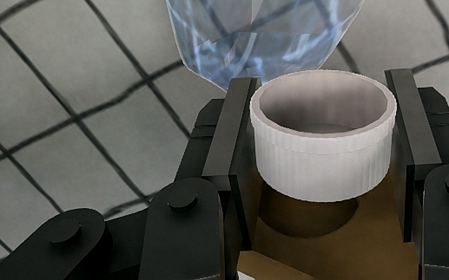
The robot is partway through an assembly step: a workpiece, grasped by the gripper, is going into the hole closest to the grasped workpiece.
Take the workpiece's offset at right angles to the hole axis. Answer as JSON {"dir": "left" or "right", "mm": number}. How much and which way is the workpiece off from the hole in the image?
{"dir": "right", "mm": 4.4}

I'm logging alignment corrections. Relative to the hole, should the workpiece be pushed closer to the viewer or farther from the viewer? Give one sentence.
It should be pushed farther from the viewer.

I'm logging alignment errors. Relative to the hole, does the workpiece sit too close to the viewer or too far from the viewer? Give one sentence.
It sits too close to the viewer.

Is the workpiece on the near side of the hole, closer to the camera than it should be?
Yes

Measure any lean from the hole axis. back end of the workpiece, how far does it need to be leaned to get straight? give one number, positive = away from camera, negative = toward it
-14°

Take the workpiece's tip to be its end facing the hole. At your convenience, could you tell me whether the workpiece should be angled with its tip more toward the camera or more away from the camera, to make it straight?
Away

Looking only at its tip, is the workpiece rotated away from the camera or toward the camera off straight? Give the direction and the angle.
Toward the camera, 14°
